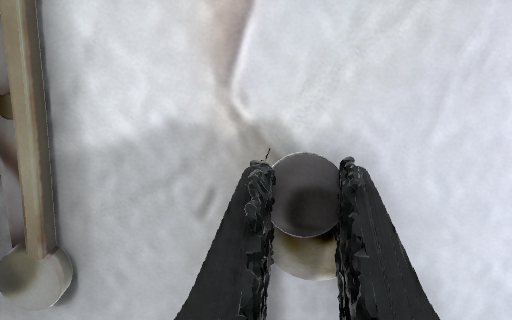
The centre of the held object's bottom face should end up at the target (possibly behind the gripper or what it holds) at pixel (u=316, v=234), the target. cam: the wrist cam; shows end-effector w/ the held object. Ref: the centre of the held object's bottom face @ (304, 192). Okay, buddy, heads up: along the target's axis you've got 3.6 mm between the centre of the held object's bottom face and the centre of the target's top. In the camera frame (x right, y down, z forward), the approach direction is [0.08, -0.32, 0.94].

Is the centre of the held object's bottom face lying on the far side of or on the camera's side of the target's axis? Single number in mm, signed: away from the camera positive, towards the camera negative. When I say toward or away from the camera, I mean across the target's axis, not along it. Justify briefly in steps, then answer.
Leading end at (304, 192), target at (316, 234)
Gap along the axis ≈ 3.6 mm
Pushed straight on, it lands at (303, 186)
Its miss has a component of 48.5 px towards the camera
Scale that way ≈ 4.25 px/mm
Offset = 48.5 / 4.25 = 11.4 mm
Answer: -11.4

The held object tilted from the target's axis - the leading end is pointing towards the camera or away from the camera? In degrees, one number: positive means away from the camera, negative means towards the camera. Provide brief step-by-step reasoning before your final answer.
If it were straight, the held object would be seen about 22° from end-on
It's seen about 8° from end-on
Its rear end leans 22 - 8 = 14° towards the camera, so its leading end points away from the camera
Answer: 14
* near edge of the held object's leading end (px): (301, 151)
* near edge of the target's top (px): (313, 183)
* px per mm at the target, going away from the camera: 4.1
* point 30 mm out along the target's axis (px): (322, 318)
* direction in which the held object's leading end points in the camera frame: [0.08, -0.08, 0.99]
